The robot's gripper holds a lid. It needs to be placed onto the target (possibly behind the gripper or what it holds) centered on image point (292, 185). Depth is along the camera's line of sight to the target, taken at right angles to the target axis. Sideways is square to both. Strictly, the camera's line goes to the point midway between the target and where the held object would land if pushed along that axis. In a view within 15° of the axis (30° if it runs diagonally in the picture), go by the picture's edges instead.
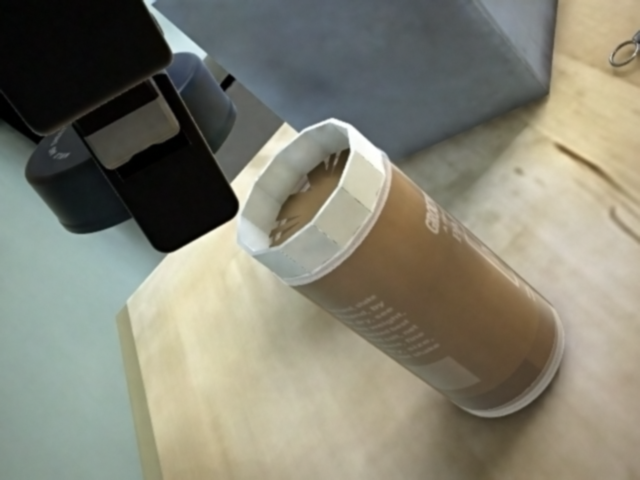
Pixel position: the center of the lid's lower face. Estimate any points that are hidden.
x=148, y=163
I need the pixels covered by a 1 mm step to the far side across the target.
1.6
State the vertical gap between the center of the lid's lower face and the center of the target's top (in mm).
36
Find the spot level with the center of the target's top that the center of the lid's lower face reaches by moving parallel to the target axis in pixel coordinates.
x=253, y=241
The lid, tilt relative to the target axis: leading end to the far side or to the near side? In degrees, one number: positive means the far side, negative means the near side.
1
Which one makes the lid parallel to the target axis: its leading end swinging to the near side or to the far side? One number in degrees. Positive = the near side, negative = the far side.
1
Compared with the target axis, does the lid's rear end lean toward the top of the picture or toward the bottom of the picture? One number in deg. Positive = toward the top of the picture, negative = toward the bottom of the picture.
16
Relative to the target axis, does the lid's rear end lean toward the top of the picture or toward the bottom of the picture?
Up
